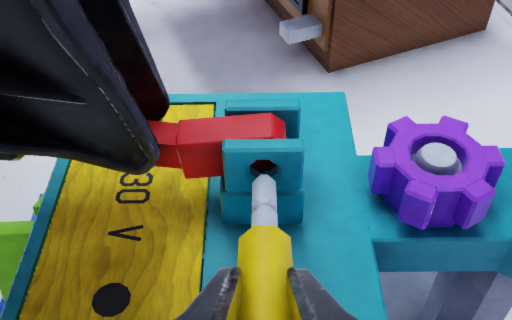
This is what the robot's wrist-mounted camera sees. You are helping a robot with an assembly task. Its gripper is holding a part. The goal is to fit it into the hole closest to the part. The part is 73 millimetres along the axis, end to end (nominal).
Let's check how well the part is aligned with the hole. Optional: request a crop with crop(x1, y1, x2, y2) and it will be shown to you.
crop(210, 150, 340, 280)
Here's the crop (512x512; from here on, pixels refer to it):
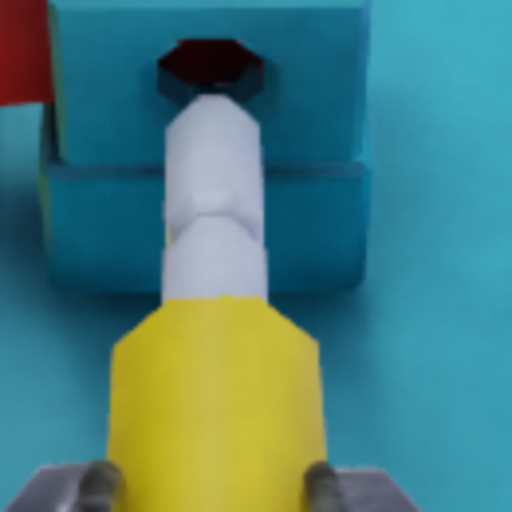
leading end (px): (213, 117)
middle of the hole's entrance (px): (210, 86)
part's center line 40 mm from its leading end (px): (216, 425)
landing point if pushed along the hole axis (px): (213, 87)

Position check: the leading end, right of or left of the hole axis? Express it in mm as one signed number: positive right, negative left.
0.2

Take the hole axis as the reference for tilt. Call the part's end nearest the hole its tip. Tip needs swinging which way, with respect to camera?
Toward the camera.

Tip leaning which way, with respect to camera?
Away from the camera.

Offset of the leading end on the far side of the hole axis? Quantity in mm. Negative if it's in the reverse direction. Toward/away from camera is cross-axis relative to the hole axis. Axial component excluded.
0.1
